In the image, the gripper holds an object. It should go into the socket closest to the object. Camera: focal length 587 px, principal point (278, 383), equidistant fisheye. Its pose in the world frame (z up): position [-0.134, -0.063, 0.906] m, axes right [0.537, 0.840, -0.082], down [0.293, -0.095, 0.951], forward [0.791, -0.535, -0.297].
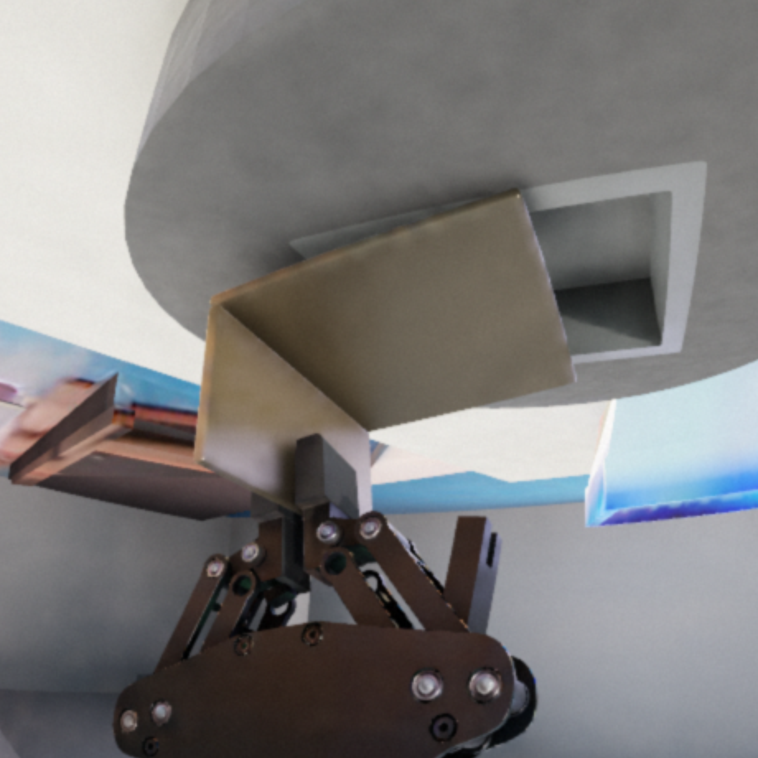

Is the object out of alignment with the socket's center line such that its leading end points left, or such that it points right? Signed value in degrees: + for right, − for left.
-7

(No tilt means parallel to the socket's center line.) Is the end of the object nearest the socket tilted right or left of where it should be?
left

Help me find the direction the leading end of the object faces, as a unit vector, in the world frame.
[0.14, -0.15, -0.98]

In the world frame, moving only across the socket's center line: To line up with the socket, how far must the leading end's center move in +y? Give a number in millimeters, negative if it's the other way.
+26.6

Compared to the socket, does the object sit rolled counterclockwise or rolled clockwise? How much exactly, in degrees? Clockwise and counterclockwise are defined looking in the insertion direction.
0°

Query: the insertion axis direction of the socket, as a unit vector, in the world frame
[0.00, 0.00, -1.00]

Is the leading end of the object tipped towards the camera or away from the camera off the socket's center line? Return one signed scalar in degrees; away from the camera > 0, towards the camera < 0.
+10

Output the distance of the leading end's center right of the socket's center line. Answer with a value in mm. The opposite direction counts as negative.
-29.0

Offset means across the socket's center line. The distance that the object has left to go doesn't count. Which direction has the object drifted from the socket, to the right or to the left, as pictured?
It has drifted to the left.
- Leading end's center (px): (420, 338)
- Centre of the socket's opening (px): (530, 304)
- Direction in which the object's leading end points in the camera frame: [0.03, -0.88, 0.48]
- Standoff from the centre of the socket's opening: 11.3 mm
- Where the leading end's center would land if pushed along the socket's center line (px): (420, 297)
